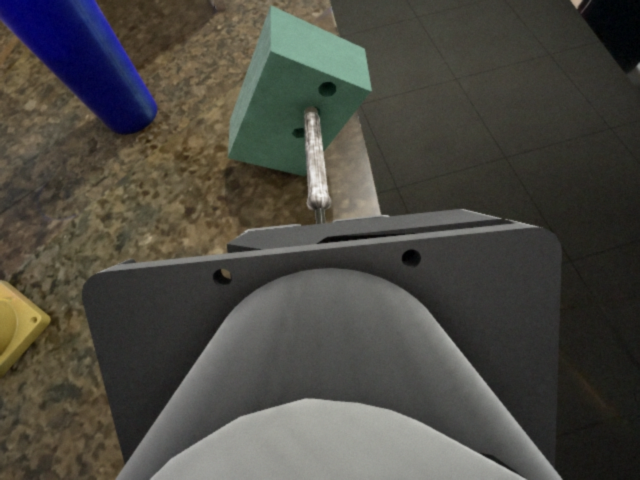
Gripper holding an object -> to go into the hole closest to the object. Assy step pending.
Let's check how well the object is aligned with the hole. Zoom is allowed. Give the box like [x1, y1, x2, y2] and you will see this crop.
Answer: [260, 70, 360, 170]
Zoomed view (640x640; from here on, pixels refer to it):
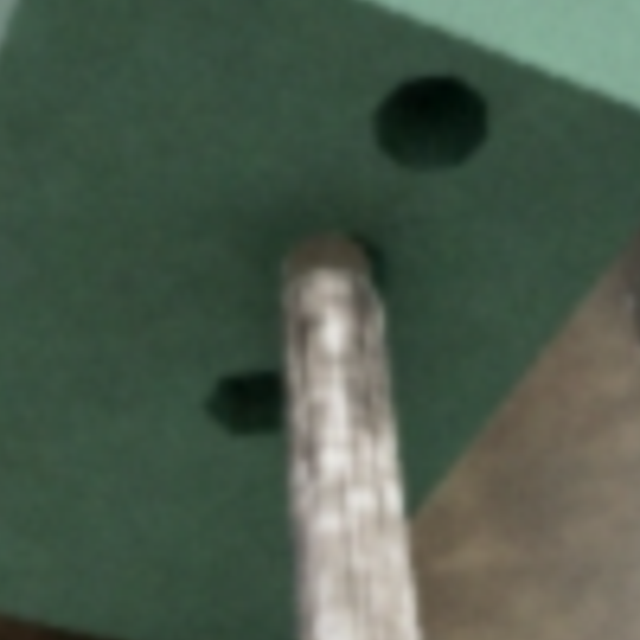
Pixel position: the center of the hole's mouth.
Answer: [335, 275]
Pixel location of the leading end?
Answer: [325, 257]
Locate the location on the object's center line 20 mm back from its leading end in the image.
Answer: [339, 415]
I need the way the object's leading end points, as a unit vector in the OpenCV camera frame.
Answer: [-0.08, -0.91, 0.40]
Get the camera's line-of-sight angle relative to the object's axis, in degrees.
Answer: 45
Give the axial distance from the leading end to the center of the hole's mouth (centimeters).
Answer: 0.4
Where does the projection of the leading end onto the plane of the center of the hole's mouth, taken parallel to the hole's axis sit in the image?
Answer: [322, 225]
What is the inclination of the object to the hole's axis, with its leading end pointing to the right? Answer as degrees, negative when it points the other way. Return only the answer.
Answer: -1
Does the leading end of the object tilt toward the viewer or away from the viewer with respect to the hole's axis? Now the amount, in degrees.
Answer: 0°
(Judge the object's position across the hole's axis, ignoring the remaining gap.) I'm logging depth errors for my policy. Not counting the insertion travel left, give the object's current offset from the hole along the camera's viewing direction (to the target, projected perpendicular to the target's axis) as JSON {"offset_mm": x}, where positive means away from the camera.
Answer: {"offset_mm": -7}
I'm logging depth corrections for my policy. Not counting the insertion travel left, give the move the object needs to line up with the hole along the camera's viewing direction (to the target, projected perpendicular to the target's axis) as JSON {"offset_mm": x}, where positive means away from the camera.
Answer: {"offset_mm": 7}
